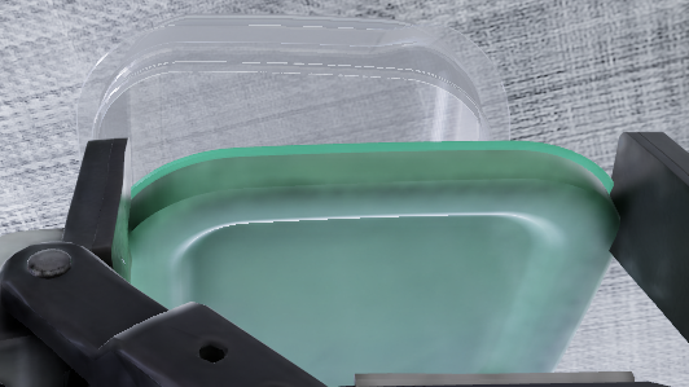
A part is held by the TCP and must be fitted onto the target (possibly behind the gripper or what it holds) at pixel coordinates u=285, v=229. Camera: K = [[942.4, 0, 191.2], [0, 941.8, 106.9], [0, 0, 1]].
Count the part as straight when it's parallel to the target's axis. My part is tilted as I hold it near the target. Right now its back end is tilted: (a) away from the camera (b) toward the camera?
a
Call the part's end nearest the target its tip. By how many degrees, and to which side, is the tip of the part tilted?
5.7° to the left
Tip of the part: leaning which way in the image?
Left
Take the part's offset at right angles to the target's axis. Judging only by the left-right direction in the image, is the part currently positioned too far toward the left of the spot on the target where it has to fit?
No
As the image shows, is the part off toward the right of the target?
Yes
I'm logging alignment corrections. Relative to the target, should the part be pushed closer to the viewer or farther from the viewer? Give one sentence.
It should be pushed farther from the viewer.
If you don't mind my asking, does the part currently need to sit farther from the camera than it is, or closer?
farther
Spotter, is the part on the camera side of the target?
Yes
